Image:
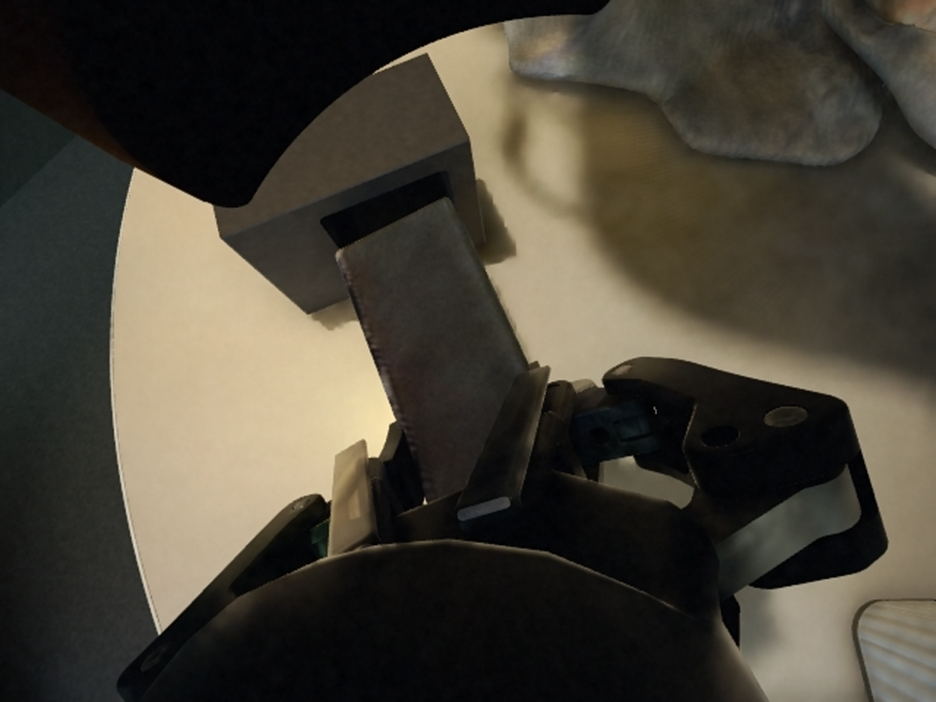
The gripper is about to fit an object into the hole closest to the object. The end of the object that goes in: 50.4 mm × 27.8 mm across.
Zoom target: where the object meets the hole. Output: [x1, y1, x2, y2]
[160, 50, 590, 480]
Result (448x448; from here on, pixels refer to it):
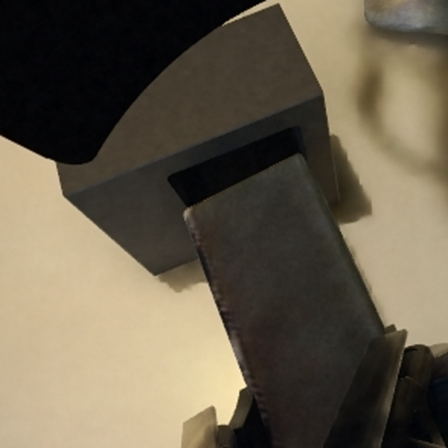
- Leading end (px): (251, 194)
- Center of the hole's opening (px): (243, 174)
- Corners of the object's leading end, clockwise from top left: (180, 209), (298, 148), (316, 180), (212, 233)
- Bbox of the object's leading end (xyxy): [180, 148, 316, 233]
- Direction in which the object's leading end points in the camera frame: [-0.38, -0.89, 0.25]
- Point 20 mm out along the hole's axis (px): (259, 214)
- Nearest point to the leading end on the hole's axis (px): (251, 195)
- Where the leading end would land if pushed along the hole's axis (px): (243, 173)
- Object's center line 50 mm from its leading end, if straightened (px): (294, 304)
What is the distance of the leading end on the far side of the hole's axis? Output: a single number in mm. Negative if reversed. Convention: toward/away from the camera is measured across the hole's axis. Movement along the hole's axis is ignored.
-0.3
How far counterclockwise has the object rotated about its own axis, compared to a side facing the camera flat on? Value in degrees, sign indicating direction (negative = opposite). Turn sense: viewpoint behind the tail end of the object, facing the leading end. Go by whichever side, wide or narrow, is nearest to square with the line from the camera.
10
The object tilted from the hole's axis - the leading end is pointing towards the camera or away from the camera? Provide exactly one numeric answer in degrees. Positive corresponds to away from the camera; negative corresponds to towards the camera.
-5
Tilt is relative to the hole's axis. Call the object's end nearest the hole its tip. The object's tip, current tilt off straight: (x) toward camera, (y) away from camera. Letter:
x
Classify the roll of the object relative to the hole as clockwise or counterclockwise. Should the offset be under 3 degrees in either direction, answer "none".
Counterclockwise
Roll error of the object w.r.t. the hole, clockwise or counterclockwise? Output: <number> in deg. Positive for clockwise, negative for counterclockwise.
-9
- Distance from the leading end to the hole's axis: 0.3 mm
